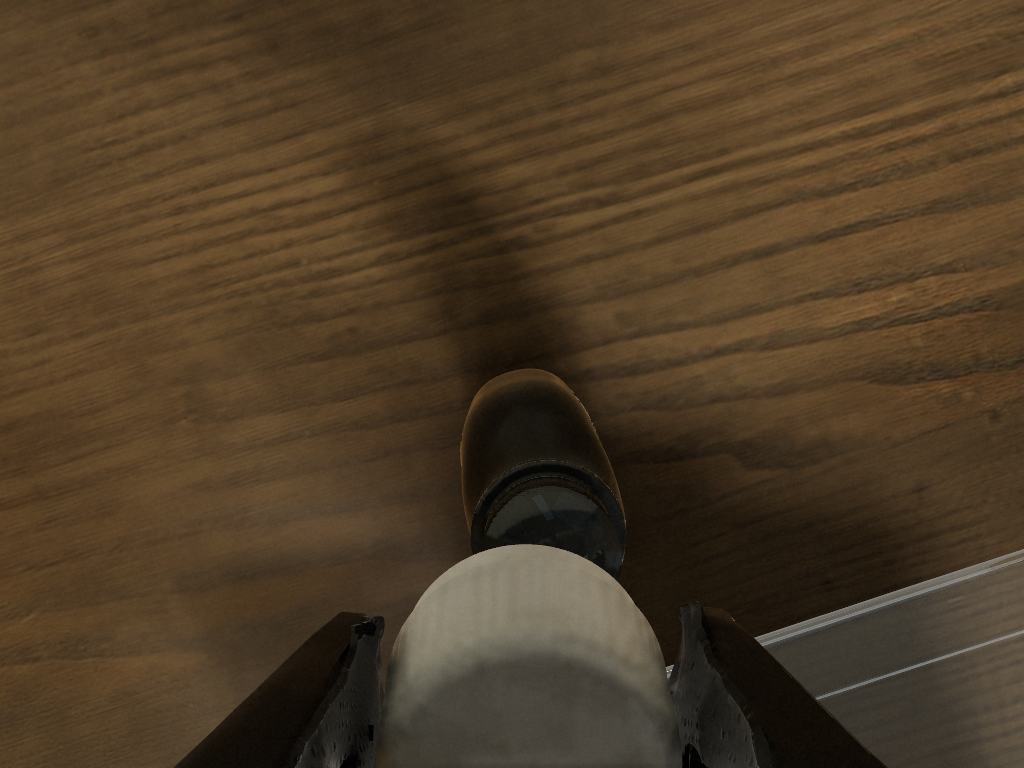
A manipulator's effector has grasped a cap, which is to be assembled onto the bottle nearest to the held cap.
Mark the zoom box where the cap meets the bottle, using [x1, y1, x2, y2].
[330, 358, 740, 768]
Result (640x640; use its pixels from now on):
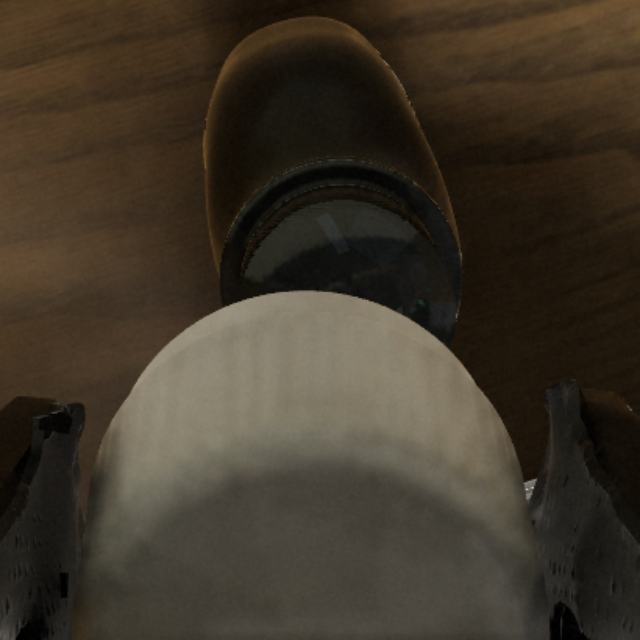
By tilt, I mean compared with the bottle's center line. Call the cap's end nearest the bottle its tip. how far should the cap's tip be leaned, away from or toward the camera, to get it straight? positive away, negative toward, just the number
+8°
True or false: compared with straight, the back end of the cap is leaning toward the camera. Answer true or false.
false
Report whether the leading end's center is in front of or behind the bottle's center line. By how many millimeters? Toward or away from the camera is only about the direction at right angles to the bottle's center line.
2 mm in front
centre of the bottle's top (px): [346, 314]
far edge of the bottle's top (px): [356, 422]
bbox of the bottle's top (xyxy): [235, 207, 457, 421]
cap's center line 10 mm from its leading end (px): [308, 545]
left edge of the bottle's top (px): [235, 325]
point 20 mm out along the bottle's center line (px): [355, 374]
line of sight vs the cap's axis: 30°
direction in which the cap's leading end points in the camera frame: [0.00, -0.22, 0.98]
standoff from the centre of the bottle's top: 46 mm
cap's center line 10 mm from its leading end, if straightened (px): [307, 526]
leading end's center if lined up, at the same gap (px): [373, 489]
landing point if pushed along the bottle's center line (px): [299, 299]
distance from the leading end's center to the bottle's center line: 5 mm
